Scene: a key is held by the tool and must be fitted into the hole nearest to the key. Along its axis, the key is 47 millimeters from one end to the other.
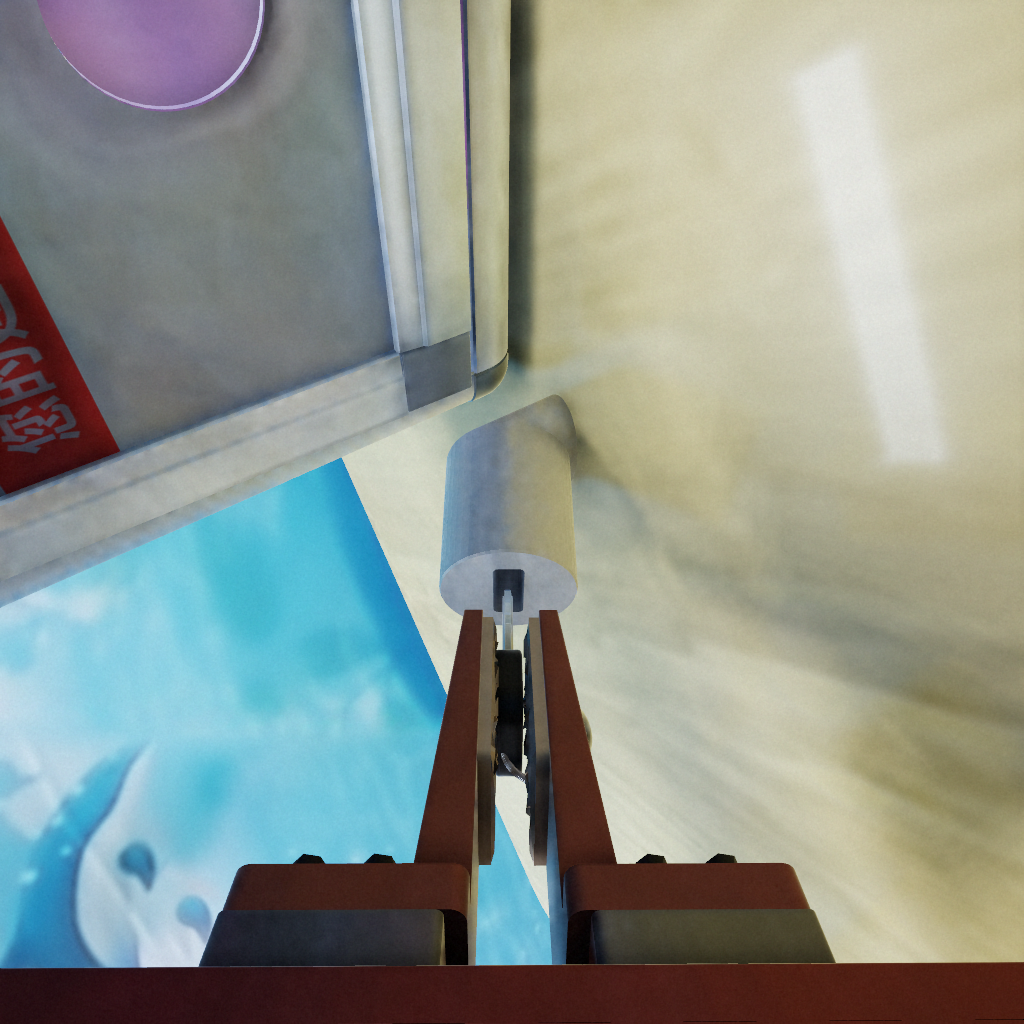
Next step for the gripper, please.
Swing the key's rear end 19° further from the camera, pivoting on its leading end. Then push it straight in.
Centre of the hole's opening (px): (508, 591)
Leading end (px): (507, 591)
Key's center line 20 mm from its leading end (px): (507, 654)
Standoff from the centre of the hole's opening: 0.3 mm
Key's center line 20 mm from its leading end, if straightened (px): (507, 674)
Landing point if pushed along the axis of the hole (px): (507, 589)
